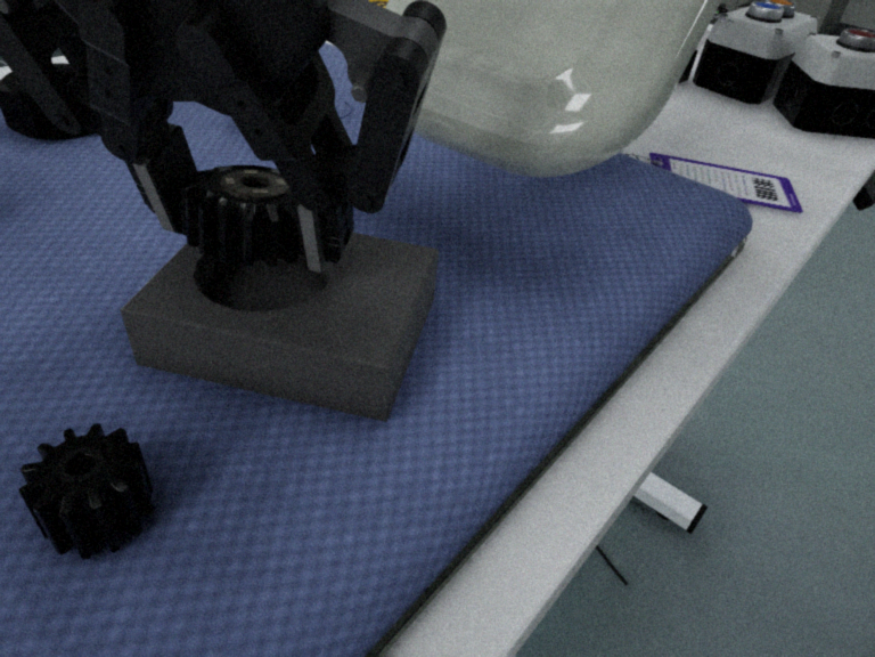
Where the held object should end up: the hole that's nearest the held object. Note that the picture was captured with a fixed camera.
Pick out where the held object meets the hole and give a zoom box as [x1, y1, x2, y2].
[120, 140, 400, 420]
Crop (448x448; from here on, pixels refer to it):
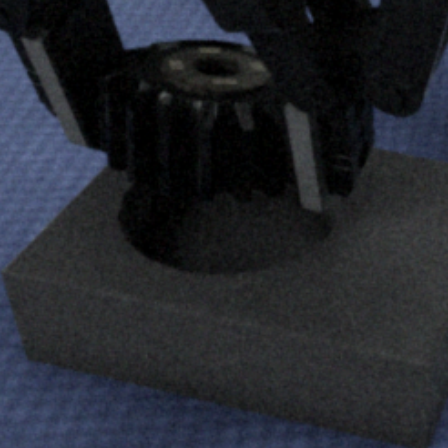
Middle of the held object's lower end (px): [215, 153]
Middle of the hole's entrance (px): [231, 206]
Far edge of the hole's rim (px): [224, 148]
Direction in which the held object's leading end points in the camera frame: [-0.18, 0.83, 0.54]
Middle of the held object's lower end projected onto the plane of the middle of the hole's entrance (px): [219, 189]
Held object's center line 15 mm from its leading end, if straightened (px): [208, 99]
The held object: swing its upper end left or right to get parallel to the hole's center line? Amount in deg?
Left, 7 degrees
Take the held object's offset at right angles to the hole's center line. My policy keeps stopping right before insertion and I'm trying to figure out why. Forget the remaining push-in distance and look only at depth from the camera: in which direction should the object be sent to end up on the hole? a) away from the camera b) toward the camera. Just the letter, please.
b
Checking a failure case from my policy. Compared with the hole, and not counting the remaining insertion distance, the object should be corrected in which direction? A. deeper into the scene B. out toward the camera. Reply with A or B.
B
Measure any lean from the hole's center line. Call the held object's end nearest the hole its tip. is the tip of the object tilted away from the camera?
no
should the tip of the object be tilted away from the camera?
yes
